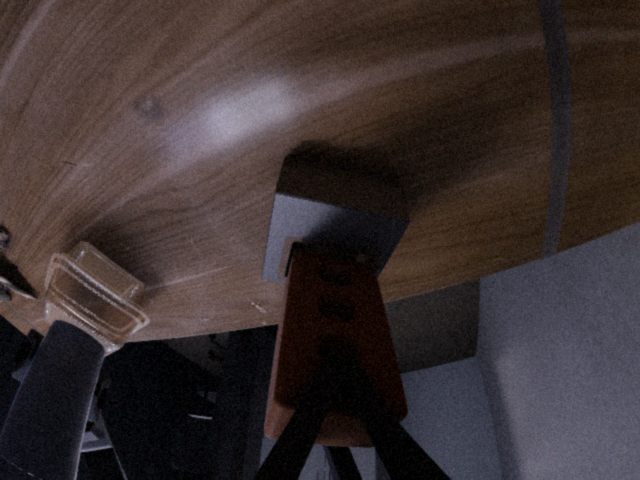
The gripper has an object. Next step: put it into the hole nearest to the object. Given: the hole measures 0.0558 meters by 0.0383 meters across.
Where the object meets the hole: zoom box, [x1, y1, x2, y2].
[190, 140, 510, 460]
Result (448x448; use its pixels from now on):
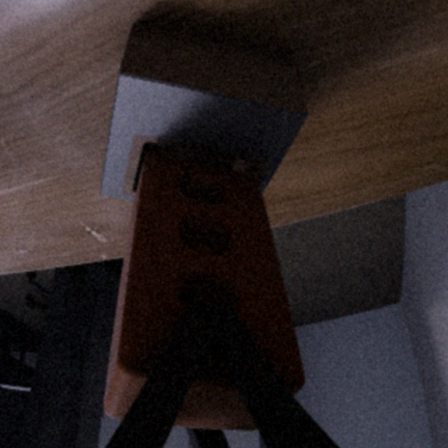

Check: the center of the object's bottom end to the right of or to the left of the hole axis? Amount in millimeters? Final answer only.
Right, 0.6 mm

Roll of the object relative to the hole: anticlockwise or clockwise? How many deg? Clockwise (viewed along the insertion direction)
Clockwise, 0.8 degrees

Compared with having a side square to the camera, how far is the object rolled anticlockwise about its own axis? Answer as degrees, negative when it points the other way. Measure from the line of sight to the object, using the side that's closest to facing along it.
-17.2

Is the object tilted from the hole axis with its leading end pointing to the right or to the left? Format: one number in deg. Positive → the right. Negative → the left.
-2.0

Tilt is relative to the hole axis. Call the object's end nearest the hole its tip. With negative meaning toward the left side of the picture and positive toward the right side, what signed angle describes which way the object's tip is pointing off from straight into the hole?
-2.0°

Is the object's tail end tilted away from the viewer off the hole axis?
No

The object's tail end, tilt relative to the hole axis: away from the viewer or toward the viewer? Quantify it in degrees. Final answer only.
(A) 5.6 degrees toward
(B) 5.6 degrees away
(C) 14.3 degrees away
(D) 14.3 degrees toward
D
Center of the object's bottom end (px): [193, 192]
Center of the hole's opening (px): [192, 178]
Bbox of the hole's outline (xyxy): [131, 140, 259, 210]
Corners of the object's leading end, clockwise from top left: [148, 149], [257, 173], [232, 229], [133, 209]
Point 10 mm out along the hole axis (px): [192, 194]
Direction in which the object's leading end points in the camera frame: [0.00, -0.49, 0.87]
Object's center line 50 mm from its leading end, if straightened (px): [191, 284]
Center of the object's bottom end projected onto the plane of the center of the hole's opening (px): [193, 180]
